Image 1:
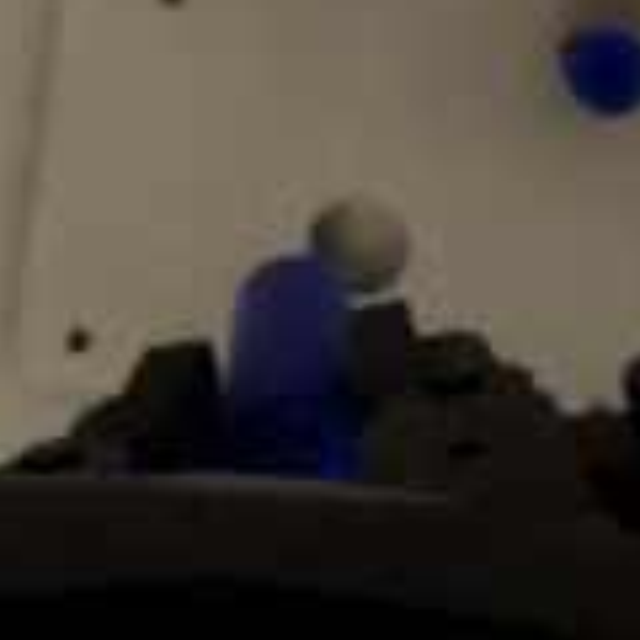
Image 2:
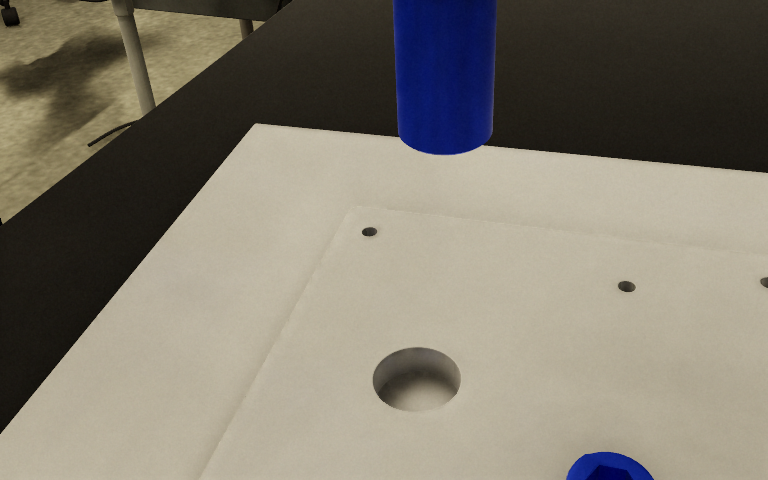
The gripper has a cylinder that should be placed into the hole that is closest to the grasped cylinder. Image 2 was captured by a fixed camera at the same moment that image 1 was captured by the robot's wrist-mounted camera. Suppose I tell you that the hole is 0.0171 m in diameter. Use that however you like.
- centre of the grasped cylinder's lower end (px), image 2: (445, 132)
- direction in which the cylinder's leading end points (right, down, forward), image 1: [-0.02, -0.14, 0.99]
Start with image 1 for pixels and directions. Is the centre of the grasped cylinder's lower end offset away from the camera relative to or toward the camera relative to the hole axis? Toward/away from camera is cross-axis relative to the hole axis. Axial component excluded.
toward
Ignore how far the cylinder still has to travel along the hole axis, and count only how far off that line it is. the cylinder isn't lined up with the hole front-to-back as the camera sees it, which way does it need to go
back, away from the camera
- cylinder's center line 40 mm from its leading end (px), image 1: (294, 437)
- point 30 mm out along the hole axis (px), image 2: (410, 258)
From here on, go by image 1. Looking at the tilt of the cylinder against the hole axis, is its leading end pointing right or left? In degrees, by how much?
0°
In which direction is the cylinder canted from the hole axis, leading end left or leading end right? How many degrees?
0°
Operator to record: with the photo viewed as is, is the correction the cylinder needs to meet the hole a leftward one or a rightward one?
Rightward
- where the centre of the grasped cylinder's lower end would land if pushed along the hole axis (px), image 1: (295, 215)
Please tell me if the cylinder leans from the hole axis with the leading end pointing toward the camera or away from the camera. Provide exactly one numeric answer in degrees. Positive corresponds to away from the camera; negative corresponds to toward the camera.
1
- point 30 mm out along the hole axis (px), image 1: (367, 305)
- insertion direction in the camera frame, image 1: [-0.01, -0.15, 0.99]
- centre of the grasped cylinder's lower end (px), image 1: (293, 313)
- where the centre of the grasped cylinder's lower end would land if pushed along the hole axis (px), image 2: (448, 341)
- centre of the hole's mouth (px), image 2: (416, 377)
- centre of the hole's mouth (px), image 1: (358, 246)
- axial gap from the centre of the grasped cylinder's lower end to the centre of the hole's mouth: 49 mm
